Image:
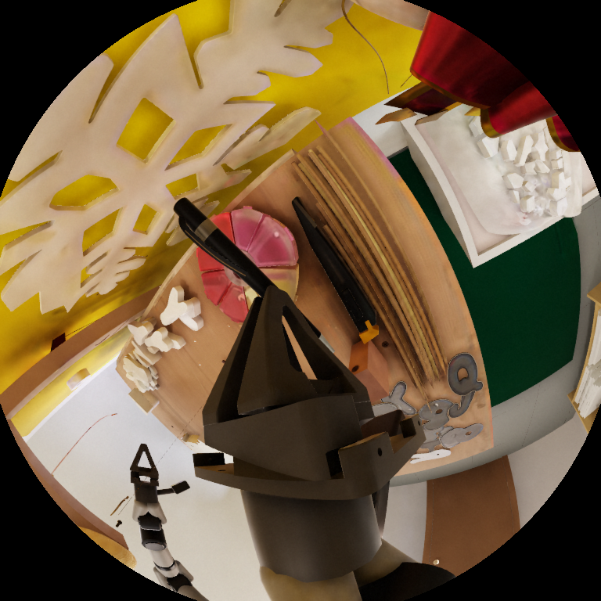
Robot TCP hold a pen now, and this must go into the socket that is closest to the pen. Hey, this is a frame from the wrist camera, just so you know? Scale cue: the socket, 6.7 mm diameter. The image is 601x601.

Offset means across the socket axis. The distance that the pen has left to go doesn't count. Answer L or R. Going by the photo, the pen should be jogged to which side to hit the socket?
R
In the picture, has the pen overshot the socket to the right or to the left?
It has overshot to the left.
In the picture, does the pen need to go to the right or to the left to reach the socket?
It needs to go to the right.
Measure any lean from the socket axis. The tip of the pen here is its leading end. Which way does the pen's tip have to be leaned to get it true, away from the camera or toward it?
Toward
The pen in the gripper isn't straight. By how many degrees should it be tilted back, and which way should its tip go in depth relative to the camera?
11°, tip toward the camera
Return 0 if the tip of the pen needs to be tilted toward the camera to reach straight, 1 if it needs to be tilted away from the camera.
0
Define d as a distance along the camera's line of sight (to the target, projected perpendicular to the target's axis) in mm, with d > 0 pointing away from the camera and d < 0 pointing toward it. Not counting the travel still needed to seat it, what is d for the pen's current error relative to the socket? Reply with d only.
-2.6
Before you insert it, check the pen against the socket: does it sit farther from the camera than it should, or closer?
Closer
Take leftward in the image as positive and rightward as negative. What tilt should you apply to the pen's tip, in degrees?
5°
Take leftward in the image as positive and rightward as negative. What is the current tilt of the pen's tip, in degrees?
-5°
